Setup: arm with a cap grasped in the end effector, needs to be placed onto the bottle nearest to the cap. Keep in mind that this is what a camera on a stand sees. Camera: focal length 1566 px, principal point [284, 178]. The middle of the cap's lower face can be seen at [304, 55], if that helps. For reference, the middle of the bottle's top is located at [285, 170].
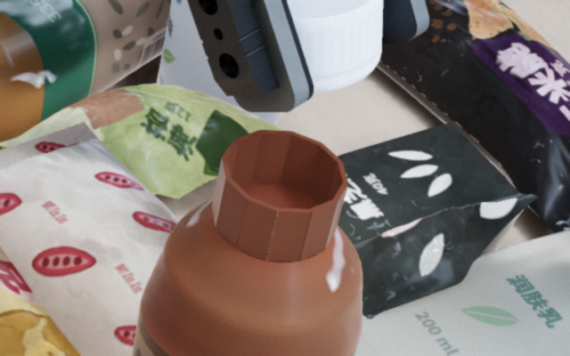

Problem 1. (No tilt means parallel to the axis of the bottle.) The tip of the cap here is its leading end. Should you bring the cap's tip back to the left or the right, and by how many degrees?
The left, 11°

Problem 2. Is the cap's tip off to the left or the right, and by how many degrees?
The right, 11°

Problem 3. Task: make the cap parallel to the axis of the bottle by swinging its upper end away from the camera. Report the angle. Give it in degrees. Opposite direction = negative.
-4

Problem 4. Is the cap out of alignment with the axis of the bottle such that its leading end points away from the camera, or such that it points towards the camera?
towards

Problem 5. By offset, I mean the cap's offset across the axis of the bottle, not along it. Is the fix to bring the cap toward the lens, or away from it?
Toward the lens, 13 mm.

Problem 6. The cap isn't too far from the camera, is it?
Yes, it is.

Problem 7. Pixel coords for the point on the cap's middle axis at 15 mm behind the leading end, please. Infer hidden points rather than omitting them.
[305, 3]

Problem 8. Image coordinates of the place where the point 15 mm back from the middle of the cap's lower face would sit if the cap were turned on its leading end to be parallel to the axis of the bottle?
[316, 6]

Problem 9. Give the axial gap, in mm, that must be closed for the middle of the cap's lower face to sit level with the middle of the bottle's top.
27 mm

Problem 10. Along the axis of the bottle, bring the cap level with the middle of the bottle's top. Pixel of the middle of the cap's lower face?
[285, 137]
